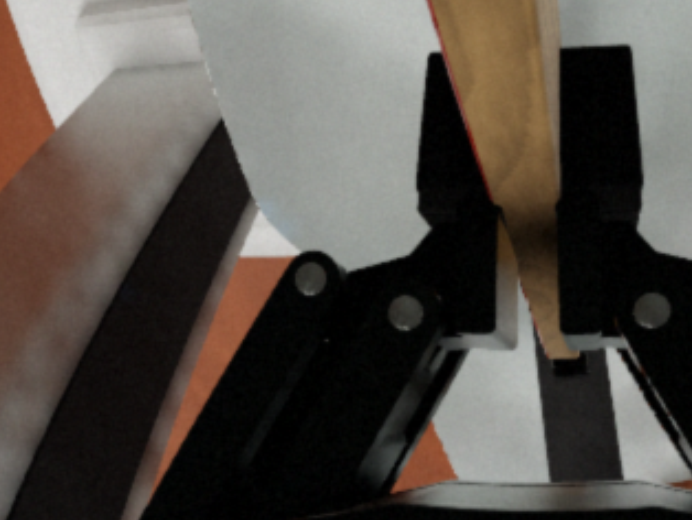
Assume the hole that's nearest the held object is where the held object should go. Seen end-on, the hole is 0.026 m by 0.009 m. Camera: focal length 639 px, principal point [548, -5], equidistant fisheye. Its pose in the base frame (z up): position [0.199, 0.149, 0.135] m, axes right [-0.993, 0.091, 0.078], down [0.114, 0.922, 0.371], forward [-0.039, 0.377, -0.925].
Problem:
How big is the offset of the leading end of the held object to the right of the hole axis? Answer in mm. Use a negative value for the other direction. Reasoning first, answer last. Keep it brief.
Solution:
Leading end at [563, 307], hole at [565, 327]
Gap along the axis ≈ 25.6 mm
Pushed straight in, it lands at [565, 326]
Its miss has a component of 0.3 px left
Scale that way ≈ 3.9 px/mm
Offset = 0.3 / 3.9 = 0.1 mm
Answer: -0.1

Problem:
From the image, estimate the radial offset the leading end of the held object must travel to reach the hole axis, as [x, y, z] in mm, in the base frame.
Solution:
[0.0, 0.1, 0.2]

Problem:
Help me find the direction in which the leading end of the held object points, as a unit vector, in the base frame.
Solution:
[-0.01, 0.91, -0.42]

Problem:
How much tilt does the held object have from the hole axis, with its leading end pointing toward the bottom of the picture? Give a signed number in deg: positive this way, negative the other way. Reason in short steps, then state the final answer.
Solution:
Leading end at [563, 307]
50 mm back along its center line: [548, 222]
If it were straight, that would be at [555, 240]
The difference has a component of 17.6 px toward the top of the picture
At about 6.15 px/mm, that's 17.6 / 6.15 = 2.9 mm
Its back end leans asin(2.9 / 50) = 3° that way, so its leading end points toward the bottom of the picture
Answer: +3

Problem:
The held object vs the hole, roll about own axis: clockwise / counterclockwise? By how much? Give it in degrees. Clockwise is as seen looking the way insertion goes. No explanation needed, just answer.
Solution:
clockwise, 6°

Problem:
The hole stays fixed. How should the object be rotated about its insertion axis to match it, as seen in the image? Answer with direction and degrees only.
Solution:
counterclockwise 6 degrees

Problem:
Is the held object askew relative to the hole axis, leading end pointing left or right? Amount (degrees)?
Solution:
right, 1°
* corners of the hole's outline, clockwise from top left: [543, 283], [577, 279], [589, 373], [553, 377]
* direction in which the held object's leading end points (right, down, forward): [0.06, 0.68, 0.73]
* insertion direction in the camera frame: [0.04, 0.64, 0.77]
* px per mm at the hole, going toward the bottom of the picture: 3.7
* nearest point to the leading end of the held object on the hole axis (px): [563, 308]
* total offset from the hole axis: 0.3 mm
